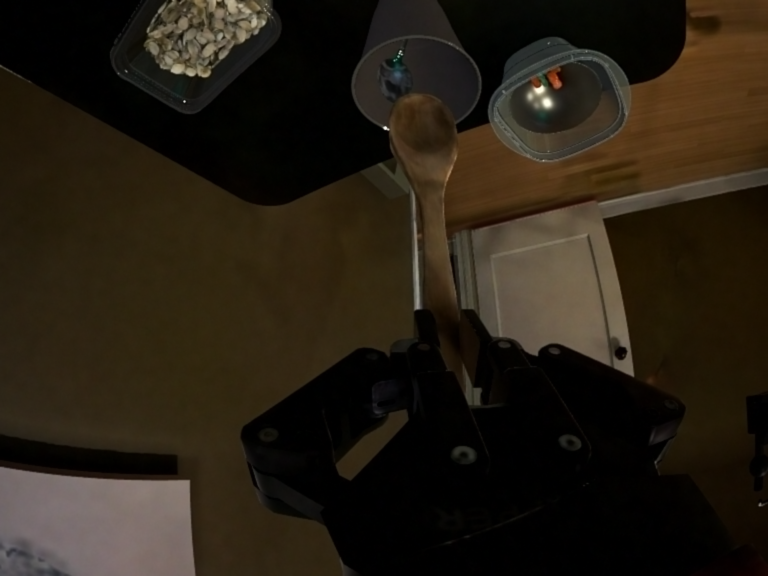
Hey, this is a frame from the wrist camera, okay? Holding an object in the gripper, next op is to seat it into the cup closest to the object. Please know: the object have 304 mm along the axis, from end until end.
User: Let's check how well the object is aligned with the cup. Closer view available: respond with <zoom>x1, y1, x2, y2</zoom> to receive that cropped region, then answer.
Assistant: <zoom>260, 0, 510, 250</zoom>
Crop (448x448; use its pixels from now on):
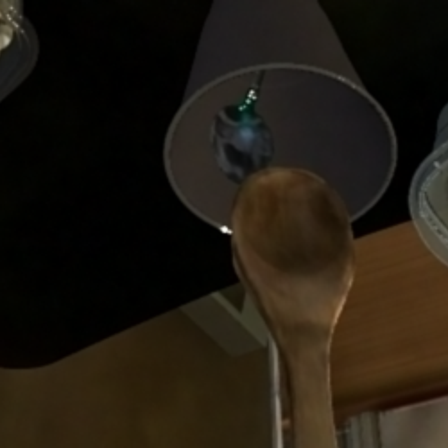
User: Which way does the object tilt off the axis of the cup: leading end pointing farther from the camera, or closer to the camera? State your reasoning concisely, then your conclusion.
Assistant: If it were straight, the object would be seen about 39° from end-on
It's seen about 37° from end-on
Its rear end leans 39 - 37 = 2° closer to the camera, so its leading end points farther from the camera
Answer: Farther
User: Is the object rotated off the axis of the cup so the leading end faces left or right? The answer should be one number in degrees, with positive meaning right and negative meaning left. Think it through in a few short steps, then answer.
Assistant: Leading end at [284, 172]
50 mm back along its center line: [294, 252]
If it were straight, that would be at [292, 255]
The difference has a component of 2.0 px right
At about 2.7 px/mm, that's 2.0 / 2.7 = 0.7 mm
Its rear end leans asin(0.7 / 50) = 1° that way, so its leading end points left
Answer: -1
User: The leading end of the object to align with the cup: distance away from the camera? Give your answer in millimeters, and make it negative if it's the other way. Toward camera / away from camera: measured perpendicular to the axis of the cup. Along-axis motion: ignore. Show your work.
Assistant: Leading end at [284, 172], cup at [281, 163]
Gap along the axis ≈ 1.2 mm
Pushed straight in, it lands at [284, 170]
Its miss has a component of 7.8 px farther from the camera
Scale that way ≈ 1.78 px/mm
Offset = 7.8 / 1.78 = 4.4 mm
Answer: -4.4
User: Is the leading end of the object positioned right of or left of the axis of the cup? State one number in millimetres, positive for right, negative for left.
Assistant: 1.0
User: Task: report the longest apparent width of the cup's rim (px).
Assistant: 225 px
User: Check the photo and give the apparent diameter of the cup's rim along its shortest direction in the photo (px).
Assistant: 168 px
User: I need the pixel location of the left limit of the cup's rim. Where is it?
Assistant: [169, 175]
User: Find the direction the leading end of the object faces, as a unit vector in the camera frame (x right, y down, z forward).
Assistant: [-0.01, -0.93, 0.38]
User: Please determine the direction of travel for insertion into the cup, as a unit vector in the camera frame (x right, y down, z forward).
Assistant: [0.00, -0.94, 0.34]
